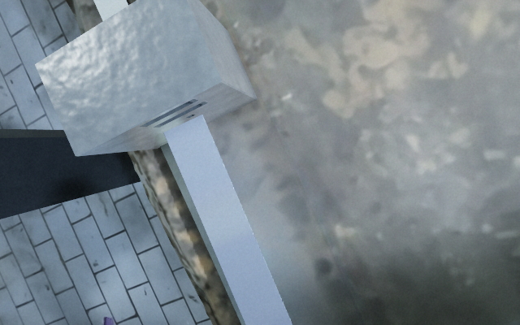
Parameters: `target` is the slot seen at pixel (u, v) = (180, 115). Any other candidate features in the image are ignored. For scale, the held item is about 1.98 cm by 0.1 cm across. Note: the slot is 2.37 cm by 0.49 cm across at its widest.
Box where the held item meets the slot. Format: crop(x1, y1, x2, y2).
crop(110, 50, 300, 240)
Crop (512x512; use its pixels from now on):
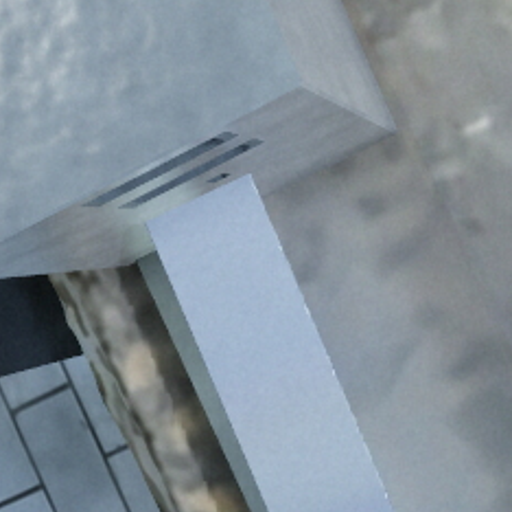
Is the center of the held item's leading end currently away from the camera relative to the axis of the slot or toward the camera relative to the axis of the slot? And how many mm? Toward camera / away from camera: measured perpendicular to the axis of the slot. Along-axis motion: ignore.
Toward, 7 mm
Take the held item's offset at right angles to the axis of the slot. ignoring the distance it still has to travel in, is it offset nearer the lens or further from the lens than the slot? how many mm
nearer the lens, 7 mm
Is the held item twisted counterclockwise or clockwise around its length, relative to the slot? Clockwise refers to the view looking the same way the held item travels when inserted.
Clockwise
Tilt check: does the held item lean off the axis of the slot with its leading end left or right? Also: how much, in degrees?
Right, 1 degree
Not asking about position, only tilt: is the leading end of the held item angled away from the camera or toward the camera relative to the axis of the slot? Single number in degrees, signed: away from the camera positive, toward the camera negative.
1
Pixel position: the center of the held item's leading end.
(197, 198)
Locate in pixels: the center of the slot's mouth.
(190, 174)
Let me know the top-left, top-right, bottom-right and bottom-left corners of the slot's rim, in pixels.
(128, 202), (242, 144), (253, 147), (142, 203)
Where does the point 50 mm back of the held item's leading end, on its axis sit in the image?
(314, 474)
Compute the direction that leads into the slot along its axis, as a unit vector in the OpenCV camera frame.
[-0.40, -0.92, -0.01]
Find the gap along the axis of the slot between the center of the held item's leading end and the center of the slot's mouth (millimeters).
6 mm
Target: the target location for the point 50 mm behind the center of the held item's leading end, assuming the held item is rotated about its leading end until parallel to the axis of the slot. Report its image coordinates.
(317, 472)
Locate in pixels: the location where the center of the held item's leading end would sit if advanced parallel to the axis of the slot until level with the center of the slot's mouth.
(183, 167)
